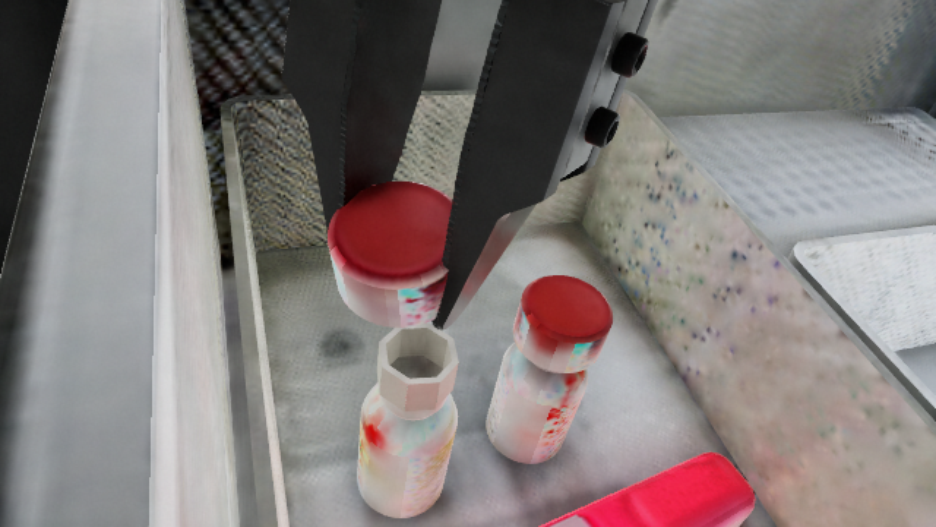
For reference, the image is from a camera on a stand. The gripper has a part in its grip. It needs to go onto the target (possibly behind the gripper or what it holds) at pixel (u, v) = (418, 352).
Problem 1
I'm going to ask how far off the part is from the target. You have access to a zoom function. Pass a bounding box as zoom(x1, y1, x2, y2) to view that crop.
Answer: zoom(200, 177, 550, 527)
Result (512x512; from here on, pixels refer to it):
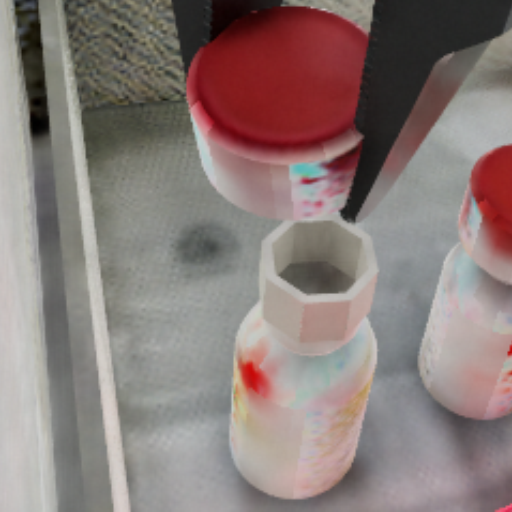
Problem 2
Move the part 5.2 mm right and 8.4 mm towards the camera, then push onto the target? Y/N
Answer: No. That move goes the wrong way. Swing the part's rear end 6° right and 11° away from the camera, pivoting on its lower end. Shift the part 5.2 mm right and 8.4 mm away from the camera. Then push it straight on.
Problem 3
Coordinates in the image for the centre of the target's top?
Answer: (319, 255)
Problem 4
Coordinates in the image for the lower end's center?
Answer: (295, 142)
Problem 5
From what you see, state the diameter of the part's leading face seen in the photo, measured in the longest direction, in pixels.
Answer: 189 px
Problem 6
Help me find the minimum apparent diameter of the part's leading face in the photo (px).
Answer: 152 px
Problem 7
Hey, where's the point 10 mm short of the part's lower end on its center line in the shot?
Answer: (290, 90)
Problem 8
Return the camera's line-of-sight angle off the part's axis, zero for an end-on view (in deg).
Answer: 36°
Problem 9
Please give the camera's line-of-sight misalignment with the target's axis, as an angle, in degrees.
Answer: 40°
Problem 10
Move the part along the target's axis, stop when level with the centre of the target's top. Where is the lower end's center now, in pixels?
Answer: (278, 297)
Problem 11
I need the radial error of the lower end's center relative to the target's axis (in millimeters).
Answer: 9.9 mm
